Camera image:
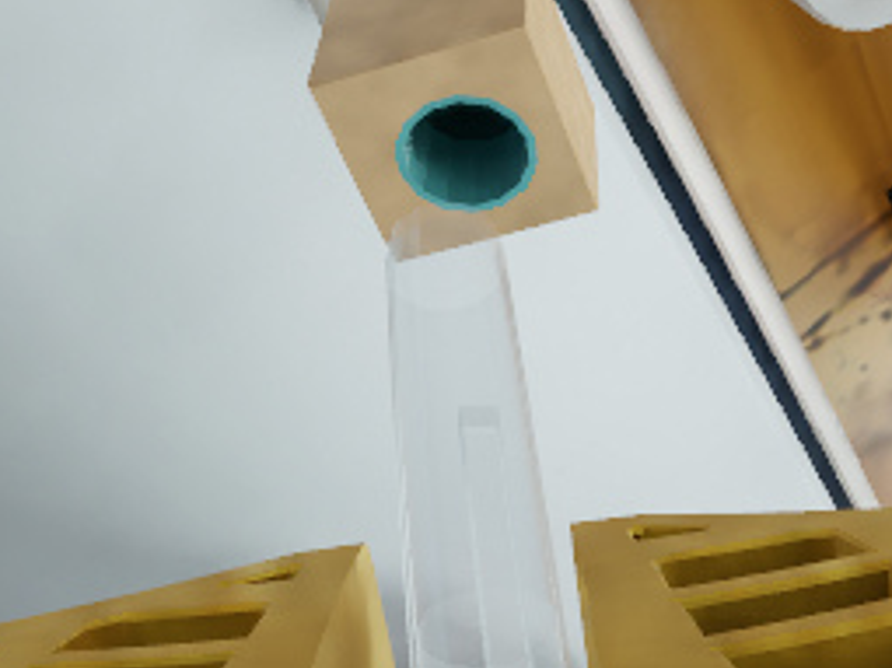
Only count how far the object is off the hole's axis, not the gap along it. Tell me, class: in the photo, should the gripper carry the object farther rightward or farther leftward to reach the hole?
It should carry it farther rightward.

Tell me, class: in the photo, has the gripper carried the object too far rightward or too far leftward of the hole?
It has carried it too far leftward.

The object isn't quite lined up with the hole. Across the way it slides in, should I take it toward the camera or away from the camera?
toward

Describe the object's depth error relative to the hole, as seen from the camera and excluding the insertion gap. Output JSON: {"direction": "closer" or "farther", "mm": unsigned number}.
{"direction": "farther", "mm": 4.1}

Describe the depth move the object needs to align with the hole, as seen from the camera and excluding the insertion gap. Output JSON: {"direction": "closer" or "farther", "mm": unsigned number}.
{"direction": "closer", "mm": 4.1}

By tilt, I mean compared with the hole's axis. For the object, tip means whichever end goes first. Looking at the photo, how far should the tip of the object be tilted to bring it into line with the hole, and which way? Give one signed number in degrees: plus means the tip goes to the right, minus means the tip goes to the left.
8°
